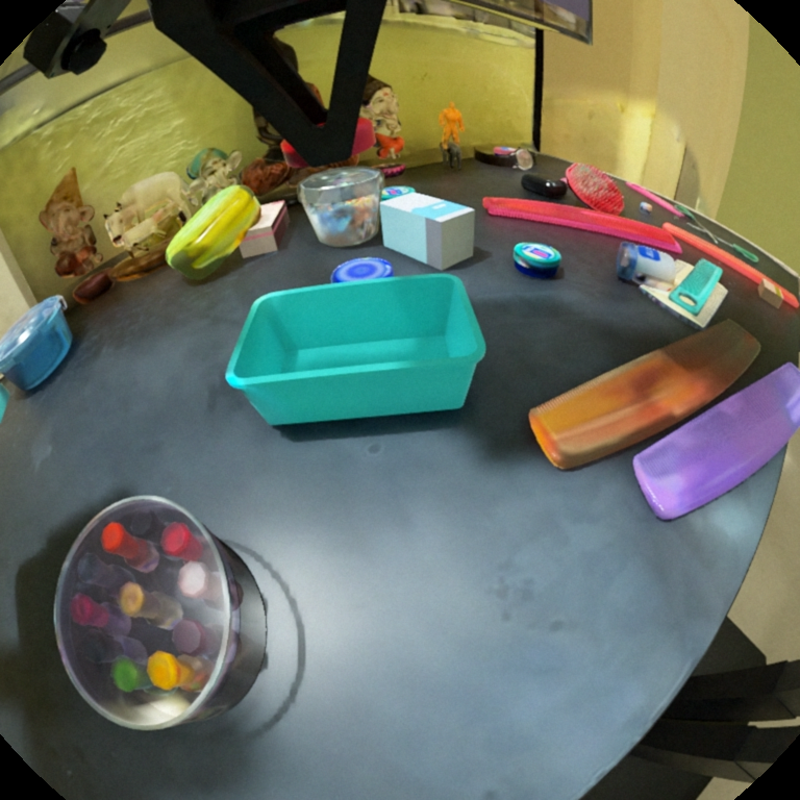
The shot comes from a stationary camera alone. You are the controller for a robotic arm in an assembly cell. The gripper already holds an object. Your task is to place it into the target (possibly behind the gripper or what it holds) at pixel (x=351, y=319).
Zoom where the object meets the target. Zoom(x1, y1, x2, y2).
zoom(210, 70, 660, 520)
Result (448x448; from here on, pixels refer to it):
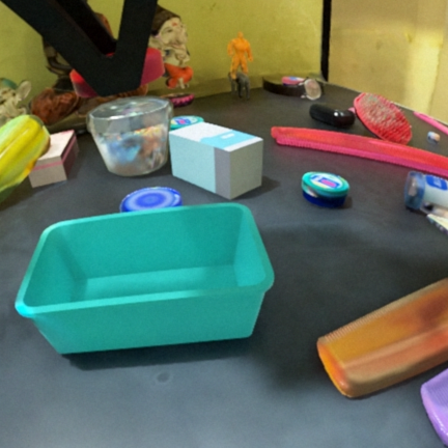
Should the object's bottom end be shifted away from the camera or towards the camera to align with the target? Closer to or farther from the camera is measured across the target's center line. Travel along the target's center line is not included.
towards
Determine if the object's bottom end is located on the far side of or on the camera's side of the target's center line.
far side
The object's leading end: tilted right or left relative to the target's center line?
right
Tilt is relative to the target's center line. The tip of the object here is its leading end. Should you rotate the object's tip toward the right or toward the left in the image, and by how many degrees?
Toward the left, 5°
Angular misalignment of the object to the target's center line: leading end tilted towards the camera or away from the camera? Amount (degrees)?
away, 5 deg
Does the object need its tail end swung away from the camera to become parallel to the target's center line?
yes
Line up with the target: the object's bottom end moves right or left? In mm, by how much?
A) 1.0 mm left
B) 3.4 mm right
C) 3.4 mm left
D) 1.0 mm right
C
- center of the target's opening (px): (140, 248)
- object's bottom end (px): (120, 81)
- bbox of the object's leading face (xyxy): [76, 68, 164, 97]
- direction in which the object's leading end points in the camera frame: [0.14, 0.56, 0.81]
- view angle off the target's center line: 55 deg
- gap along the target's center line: 71.0 mm
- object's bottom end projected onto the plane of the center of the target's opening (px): (143, 226)
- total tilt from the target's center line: 7 deg
